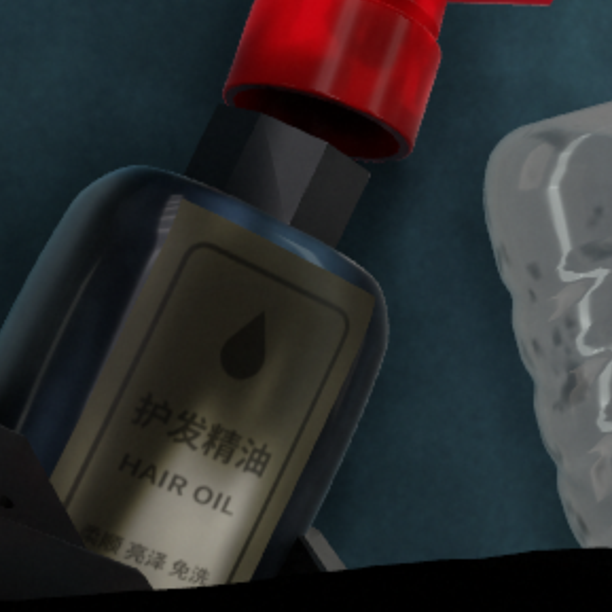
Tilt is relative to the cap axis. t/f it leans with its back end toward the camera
false
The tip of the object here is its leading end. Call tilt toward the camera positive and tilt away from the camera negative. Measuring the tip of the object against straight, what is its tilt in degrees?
+4°
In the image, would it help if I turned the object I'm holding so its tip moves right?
No
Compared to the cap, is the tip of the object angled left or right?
Right.
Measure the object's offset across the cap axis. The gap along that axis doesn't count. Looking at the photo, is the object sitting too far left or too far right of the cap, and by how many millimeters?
Too far left, 2.3 mm
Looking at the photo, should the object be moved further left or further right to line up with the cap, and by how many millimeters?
Further right, 2.3 mm
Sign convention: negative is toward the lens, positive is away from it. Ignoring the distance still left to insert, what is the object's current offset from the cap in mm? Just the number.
-8.8
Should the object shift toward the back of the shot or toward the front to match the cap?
Toward the back
